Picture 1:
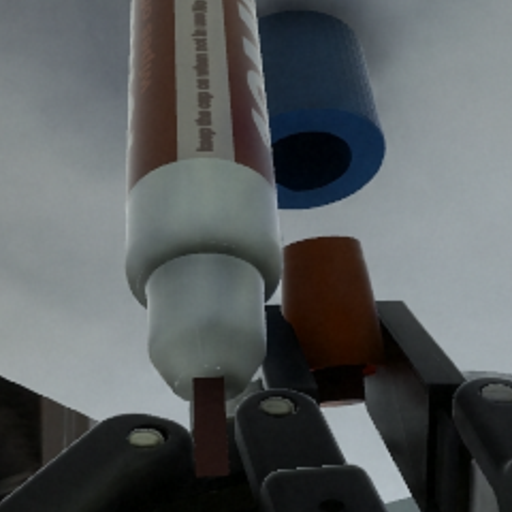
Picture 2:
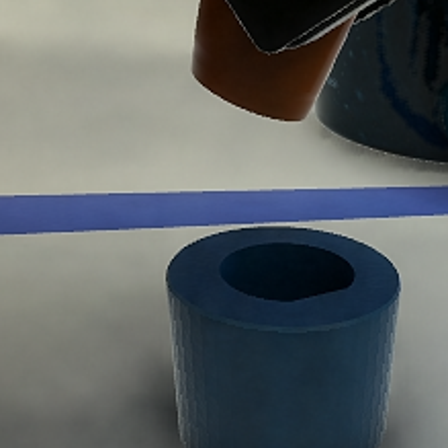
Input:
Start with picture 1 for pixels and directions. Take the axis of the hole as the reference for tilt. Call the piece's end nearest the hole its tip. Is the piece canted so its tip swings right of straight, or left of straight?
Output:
Right

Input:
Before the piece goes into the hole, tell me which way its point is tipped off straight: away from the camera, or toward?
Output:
Toward

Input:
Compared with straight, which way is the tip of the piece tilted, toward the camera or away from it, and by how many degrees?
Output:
Toward the camera, 18°

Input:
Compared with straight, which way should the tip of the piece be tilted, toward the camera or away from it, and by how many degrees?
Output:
Away from the camera, 18°

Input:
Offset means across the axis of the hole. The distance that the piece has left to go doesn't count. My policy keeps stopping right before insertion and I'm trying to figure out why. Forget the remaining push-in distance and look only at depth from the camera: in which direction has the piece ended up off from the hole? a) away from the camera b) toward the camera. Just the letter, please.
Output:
b
